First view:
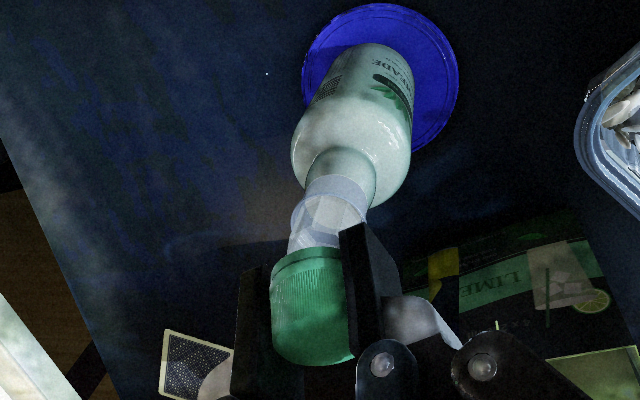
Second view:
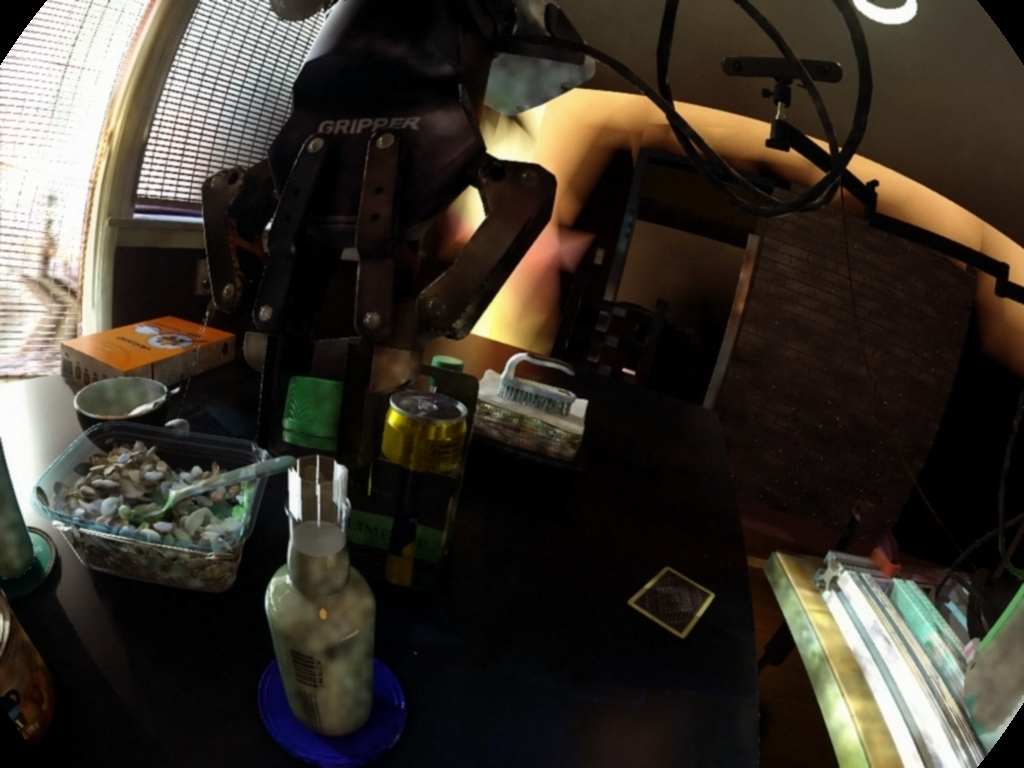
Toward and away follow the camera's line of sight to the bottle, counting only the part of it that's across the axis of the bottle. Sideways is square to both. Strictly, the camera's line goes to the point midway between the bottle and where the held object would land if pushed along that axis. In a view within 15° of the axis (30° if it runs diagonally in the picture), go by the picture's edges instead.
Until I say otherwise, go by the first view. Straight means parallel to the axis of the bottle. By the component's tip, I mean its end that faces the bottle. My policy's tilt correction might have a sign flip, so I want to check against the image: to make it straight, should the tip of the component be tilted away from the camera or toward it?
The tip should be tilted away from the camera.
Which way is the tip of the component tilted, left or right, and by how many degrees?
Left, 18.0 degrees
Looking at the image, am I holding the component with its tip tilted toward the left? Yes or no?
Yes
